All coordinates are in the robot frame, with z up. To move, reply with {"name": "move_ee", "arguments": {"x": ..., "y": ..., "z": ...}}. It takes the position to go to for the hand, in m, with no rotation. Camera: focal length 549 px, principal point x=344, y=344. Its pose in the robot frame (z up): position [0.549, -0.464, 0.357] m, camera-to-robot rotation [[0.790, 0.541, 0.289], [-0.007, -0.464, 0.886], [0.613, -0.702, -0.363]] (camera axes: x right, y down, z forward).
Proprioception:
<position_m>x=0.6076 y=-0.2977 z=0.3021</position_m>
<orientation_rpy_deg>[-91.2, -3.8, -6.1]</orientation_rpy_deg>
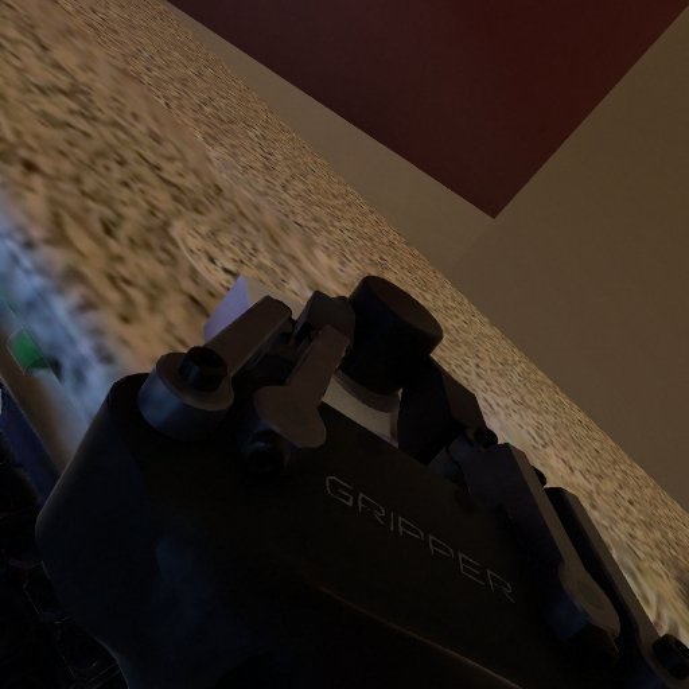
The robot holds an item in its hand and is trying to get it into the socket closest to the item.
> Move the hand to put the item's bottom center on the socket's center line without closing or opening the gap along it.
{"name": "move_ee", "arguments": {"x": 0.6098, "y": -0.2965, "z": 0.3021}}
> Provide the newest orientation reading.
[-91.2, -3.8, -6.1]
